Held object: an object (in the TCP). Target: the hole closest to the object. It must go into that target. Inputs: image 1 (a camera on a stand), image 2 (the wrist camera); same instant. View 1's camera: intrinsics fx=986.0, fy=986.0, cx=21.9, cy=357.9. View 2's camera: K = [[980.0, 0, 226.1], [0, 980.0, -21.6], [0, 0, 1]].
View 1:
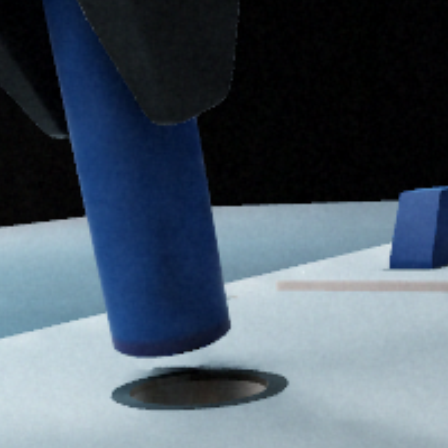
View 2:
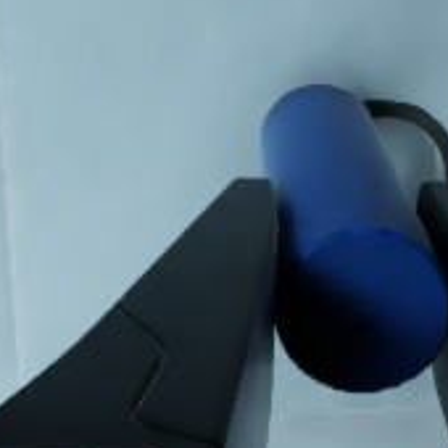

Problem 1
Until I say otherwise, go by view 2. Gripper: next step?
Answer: Tilt the object's tail end 9 degrees toward the top of the picture, pivoting on its leading end. Shift the object 10.0 mm to the right and 6.1 mm toward the bottom of the picture. Then slide it straight in.
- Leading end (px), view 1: (172,338)
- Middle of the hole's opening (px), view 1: (198,388)
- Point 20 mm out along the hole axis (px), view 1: (185,227)
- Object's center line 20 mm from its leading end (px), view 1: (145,193)
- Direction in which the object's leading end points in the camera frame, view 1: [0.22, 0.93, 0.29]
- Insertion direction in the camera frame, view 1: [0.11, 0.98, 0.18]
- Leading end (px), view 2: (317,139)
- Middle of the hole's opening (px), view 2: (385,177)
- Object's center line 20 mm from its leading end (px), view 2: (332,192)
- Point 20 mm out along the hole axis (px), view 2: (407,209)
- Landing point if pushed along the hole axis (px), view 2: (316,134)
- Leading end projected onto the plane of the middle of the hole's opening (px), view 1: (174,371)
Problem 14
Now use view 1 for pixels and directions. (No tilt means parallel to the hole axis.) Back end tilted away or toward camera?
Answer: toward
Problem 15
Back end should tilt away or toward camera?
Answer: away
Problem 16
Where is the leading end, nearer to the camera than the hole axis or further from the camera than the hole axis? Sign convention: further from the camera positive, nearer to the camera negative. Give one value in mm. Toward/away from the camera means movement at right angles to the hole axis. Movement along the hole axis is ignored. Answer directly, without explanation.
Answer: +11.3
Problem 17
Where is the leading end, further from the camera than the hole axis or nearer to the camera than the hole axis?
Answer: Further
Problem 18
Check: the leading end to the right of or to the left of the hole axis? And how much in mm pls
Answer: Left, 2.8 mm
